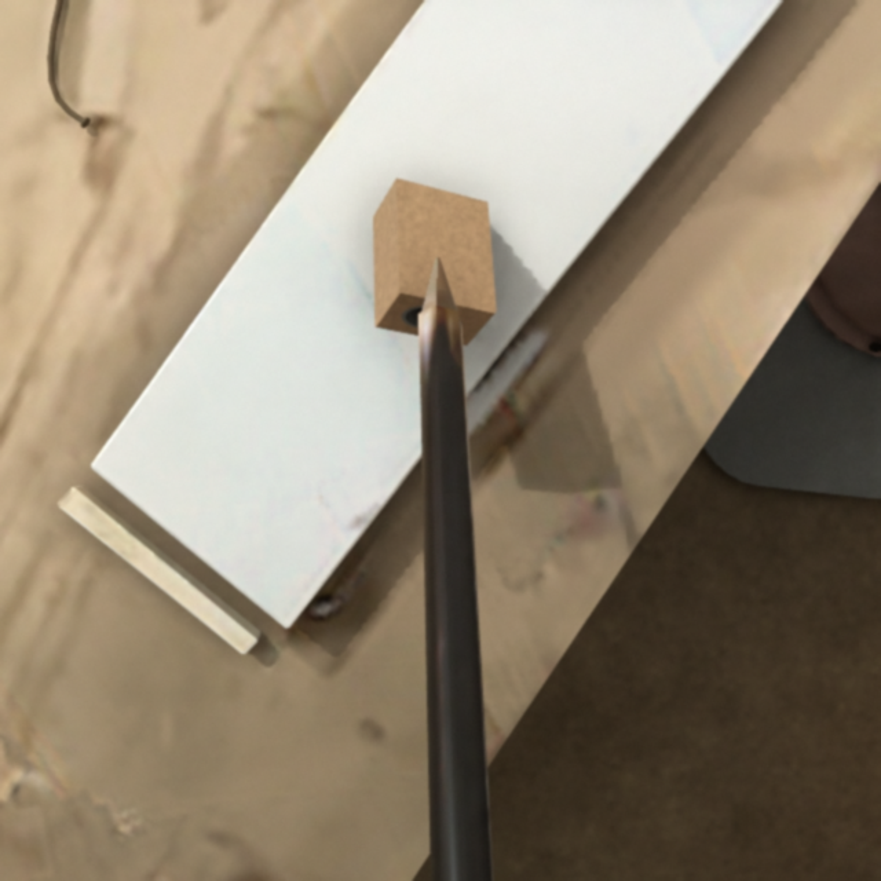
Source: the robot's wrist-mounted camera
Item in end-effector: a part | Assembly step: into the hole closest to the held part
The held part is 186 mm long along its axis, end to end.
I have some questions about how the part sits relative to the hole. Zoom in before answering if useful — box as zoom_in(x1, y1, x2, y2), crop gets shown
zoom_in(230, 110, 510, 390)
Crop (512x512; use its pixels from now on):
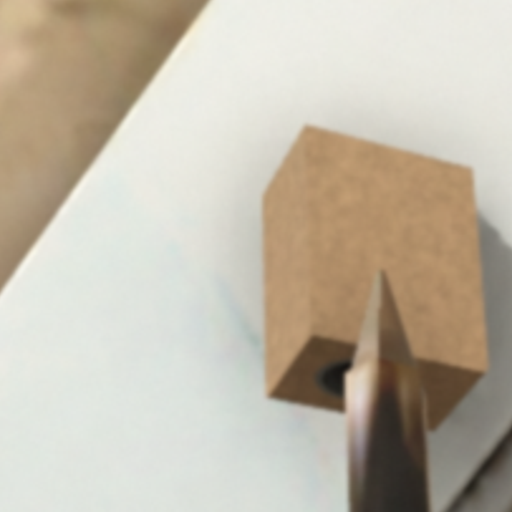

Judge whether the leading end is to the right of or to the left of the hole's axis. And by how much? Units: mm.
Right, 3 mm

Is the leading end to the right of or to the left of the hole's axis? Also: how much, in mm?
Right, 3 mm

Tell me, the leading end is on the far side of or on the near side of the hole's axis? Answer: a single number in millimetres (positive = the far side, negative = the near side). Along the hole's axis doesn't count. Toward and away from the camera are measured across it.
-20

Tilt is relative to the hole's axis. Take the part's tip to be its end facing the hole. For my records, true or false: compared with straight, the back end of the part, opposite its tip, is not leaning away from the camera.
True
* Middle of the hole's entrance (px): (354, 379)
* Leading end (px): (381, 271)
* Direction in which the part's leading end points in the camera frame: [-0.03, -0.81, 0.59]
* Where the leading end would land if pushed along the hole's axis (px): (381, 269)
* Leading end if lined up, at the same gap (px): (354, 382)
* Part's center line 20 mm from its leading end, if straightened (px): (389, 445)
